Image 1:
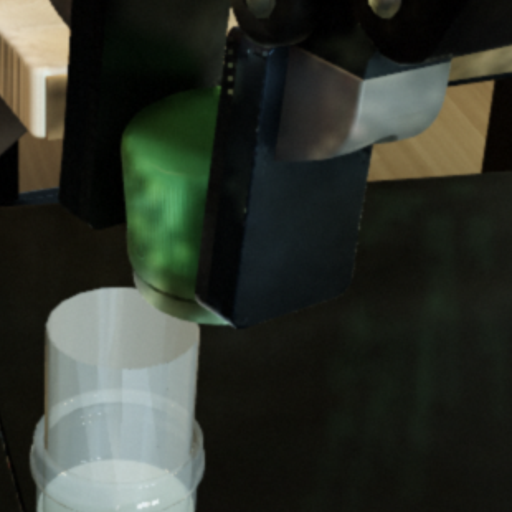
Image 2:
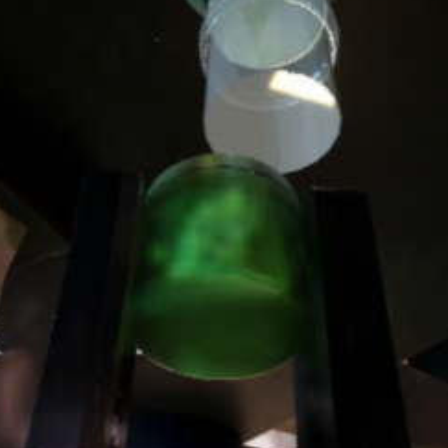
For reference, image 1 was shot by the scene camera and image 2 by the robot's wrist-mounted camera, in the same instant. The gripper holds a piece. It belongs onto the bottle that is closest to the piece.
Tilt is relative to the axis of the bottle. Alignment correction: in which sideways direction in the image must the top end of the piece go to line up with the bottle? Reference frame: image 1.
Right
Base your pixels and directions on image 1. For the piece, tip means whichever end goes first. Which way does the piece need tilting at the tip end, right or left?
Left
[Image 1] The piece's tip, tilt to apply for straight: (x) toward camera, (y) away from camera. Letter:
x
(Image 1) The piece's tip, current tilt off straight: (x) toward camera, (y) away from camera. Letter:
y
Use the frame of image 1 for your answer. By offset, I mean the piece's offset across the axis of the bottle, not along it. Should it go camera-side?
Yes.
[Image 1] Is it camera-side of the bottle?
No.
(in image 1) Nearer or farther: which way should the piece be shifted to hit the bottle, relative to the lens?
Nearer
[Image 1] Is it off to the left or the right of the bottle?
right
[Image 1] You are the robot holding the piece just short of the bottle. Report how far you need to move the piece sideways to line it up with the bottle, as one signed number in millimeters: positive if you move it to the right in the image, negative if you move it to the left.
-13.5 mm
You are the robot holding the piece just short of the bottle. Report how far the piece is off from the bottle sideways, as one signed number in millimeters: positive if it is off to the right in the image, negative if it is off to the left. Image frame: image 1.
+13.5 mm
